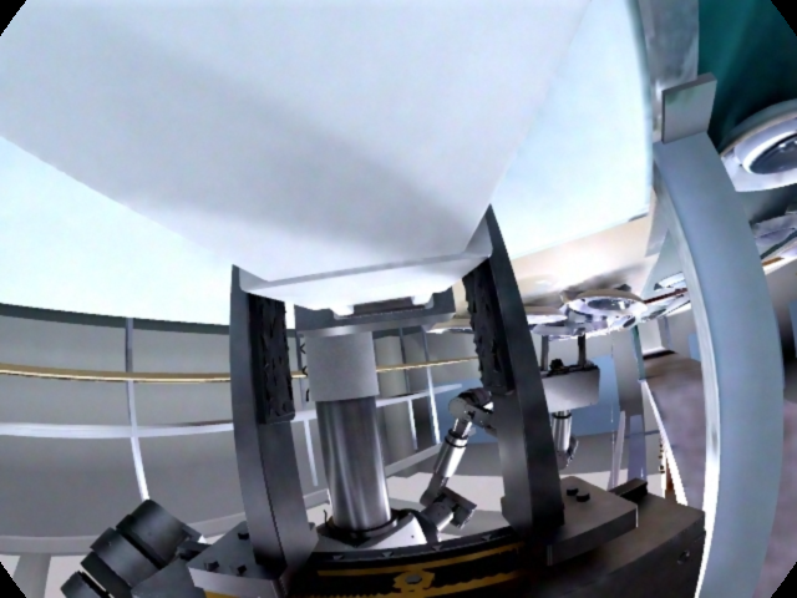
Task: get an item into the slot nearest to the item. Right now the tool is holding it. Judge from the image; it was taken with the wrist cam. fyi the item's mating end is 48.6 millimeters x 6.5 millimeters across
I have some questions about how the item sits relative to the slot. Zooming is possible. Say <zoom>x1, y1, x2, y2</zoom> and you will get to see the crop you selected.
<zoom>130, 0, 600, 470</zoom>
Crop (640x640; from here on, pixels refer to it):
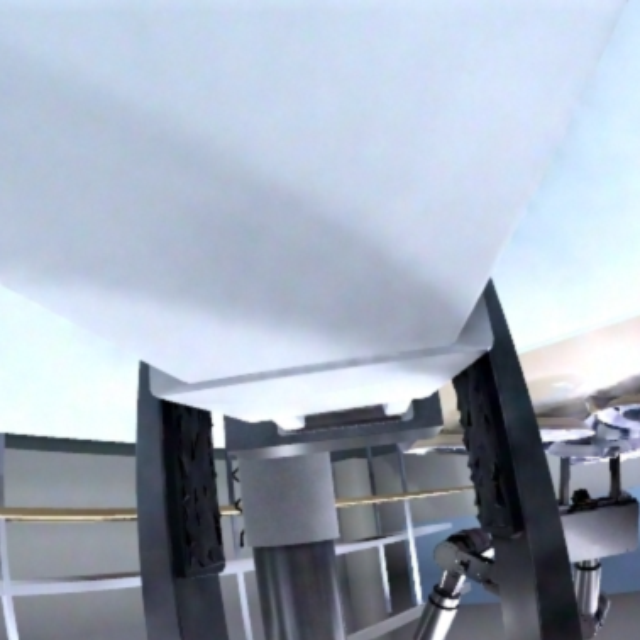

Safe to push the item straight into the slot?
Not yet. Tilt the item's tail end 4 degrees up in the image, pivoting on its leading end. Then slide it straight in.
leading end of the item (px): (344, 414)
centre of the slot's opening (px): (344, 417)
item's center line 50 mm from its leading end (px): (333, 387)
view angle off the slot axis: 13 degrees
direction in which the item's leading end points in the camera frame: [0.01, 0.16, 0.99]

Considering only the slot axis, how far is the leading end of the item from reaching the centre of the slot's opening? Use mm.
Hard to tell when looking along the axis: roughly 0 to 15 mm. A look from the side would settle it.
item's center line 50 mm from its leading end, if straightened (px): (331, 375)
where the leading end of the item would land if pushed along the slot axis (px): (345, 418)
